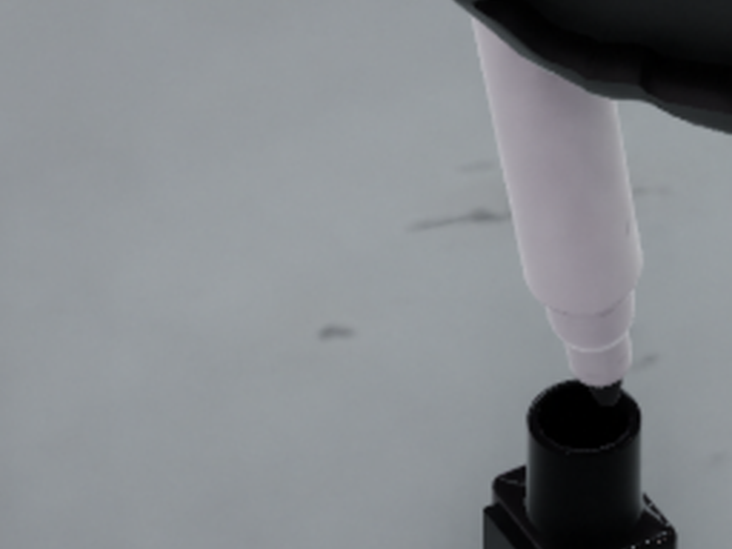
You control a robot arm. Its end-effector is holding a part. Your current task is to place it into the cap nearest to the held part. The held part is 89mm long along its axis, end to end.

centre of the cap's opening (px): (584, 417)
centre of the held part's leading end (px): (608, 398)
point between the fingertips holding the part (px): (617, 24)
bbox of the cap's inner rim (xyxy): [537, 385, 630, 449]
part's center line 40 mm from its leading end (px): (551, 95)
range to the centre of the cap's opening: 46.4 cm
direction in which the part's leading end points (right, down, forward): [0.14, 0.50, 0.86]
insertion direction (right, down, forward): [0.03, 0.68, 0.73]
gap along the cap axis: 3.4 mm
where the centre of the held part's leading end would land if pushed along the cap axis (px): (607, 429)
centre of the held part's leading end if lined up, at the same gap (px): (584, 386)
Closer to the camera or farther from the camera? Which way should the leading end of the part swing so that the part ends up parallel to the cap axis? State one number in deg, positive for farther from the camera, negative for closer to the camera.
-12.7
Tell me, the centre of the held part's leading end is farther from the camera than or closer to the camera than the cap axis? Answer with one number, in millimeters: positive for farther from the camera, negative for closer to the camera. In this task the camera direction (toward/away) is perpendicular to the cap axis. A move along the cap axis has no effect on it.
-1.4
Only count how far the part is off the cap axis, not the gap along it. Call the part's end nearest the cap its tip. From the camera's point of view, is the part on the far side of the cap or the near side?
The near side
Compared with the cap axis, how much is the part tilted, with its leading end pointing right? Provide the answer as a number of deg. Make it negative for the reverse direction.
6.1
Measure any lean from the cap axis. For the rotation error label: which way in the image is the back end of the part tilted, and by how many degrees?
Left, 6.1°
